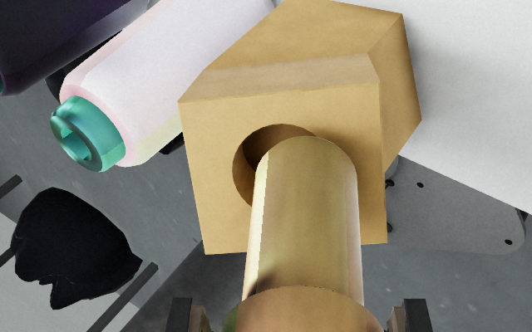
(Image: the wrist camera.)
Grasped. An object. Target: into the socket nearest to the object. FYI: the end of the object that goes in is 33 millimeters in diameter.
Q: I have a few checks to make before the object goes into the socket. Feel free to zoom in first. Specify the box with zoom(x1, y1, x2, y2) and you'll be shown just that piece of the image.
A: zoom(160, 2, 490, 332)
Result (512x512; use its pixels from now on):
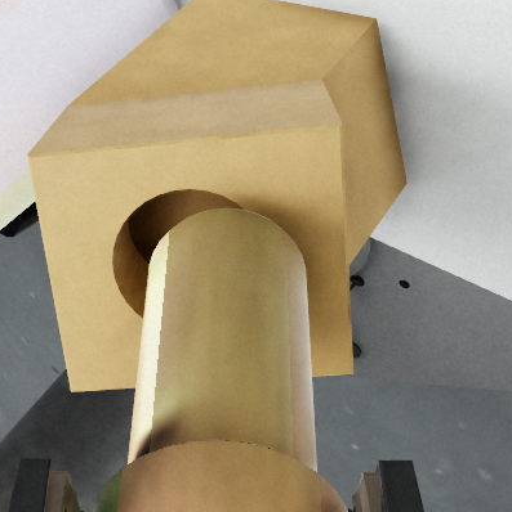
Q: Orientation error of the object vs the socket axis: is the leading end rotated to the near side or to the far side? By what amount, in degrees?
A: Near side, 10°
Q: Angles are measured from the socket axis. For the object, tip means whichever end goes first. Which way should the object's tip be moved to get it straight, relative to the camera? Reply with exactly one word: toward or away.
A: away
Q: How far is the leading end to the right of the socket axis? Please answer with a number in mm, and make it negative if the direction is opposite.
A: 7.9
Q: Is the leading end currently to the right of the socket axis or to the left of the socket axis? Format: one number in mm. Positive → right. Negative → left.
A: 7.9
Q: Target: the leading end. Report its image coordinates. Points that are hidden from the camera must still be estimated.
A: (227, 271)
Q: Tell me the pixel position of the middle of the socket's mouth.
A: (190, 264)
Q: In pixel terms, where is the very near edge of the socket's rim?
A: (196, 189)
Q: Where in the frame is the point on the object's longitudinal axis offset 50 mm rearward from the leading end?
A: (223, 436)
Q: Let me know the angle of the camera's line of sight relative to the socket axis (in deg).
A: 23°
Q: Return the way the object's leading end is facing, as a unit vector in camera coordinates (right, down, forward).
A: [0.07, -0.53, 0.85]
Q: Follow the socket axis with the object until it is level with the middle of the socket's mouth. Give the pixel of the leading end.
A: (227, 265)
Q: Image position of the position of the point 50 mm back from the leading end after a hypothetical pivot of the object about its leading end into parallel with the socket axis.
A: (223, 395)
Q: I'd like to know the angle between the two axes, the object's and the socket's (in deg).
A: 10°
